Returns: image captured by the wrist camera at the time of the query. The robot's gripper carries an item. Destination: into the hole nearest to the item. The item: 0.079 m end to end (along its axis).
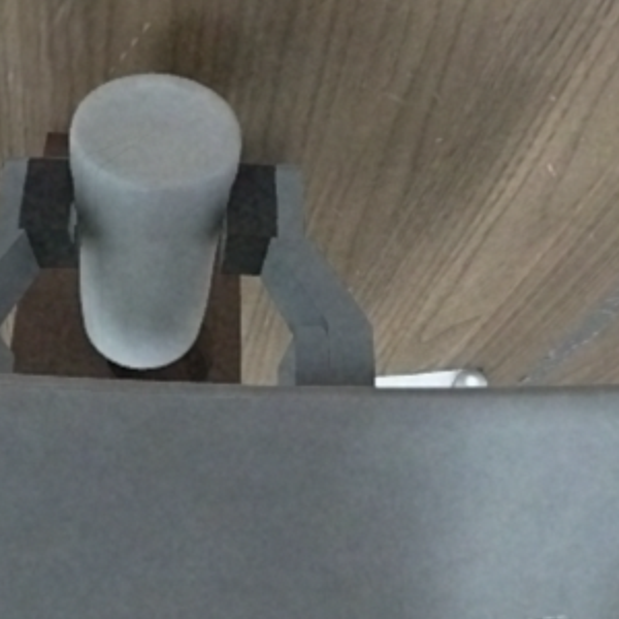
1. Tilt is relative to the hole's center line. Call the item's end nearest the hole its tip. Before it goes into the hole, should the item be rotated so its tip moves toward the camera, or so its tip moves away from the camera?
It should be rotated so its tip moves toward the camera.

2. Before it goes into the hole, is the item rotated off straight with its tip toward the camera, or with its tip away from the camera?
It's rotated with its tip away from the camera.

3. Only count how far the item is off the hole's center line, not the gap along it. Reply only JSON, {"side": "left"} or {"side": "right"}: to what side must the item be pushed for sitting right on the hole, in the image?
{"side": "right"}
